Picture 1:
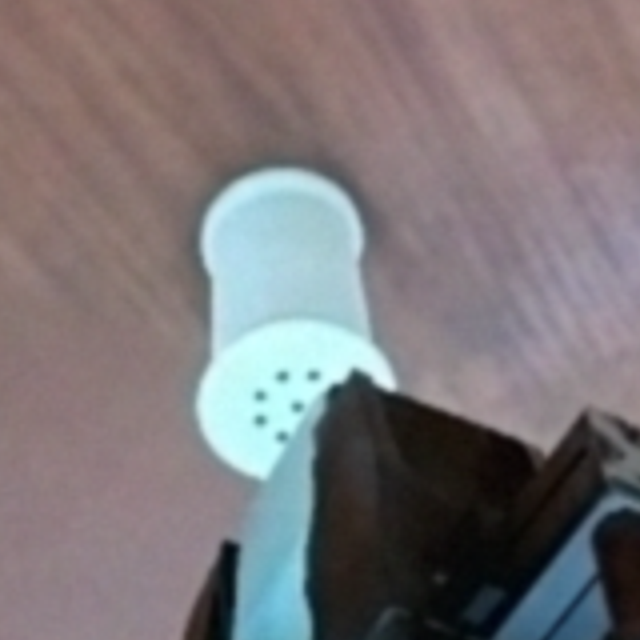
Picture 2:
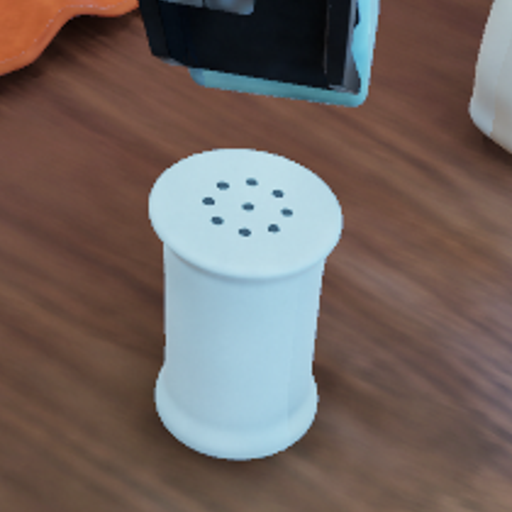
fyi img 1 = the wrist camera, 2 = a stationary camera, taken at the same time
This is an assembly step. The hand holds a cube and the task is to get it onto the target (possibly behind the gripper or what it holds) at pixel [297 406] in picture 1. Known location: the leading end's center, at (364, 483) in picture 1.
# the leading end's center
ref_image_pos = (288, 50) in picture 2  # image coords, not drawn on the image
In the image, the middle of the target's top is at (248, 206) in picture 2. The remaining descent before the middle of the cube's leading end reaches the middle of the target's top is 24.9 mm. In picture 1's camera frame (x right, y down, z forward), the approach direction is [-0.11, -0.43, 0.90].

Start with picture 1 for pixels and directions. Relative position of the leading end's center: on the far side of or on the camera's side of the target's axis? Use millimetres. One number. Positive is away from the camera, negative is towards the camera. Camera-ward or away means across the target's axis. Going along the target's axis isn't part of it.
-5.6

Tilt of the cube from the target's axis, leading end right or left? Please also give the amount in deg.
5° right

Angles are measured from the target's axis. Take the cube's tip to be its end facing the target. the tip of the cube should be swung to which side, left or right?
left

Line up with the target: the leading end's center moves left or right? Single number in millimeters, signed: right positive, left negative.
-7.8
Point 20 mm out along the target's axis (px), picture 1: (306, 499)
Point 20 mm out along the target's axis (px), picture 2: (253, 107)
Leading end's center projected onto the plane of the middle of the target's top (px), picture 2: (278, 175)
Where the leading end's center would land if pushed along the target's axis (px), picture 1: (346, 369)

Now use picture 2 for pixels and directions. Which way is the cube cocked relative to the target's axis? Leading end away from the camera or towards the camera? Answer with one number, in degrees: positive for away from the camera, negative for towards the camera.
2
